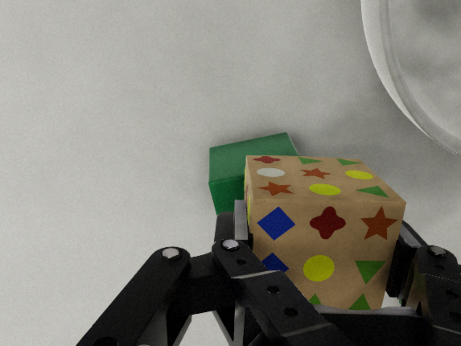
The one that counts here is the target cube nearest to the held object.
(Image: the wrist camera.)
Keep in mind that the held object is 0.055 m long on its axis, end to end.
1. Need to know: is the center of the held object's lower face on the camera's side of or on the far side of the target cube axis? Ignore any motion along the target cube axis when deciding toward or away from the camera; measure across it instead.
Camera's side

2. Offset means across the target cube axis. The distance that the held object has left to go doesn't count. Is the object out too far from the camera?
No

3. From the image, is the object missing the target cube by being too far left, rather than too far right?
No

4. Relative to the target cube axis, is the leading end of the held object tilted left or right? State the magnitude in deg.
Right, 1°

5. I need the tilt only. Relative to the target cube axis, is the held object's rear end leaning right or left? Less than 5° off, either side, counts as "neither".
neither

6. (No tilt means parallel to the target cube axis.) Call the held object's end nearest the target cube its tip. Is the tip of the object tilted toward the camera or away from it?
away

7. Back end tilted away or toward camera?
toward

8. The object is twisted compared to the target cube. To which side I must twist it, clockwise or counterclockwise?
Counterclockwise
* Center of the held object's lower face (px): (297, 207)
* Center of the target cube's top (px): (263, 214)
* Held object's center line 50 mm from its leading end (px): (317, 260)
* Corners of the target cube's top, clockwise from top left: (207, 182), (304, 163), (313, 242), (227, 259)
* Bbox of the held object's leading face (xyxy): [241, 153, 360, 255]
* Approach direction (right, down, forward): [-0.07, -0.53, 0.85]
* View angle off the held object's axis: 25°
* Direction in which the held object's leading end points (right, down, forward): [-0.02, -0.44, 0.90]
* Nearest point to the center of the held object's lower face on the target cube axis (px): (265, 224)
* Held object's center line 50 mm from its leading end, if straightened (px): (322, 271)
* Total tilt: 7°
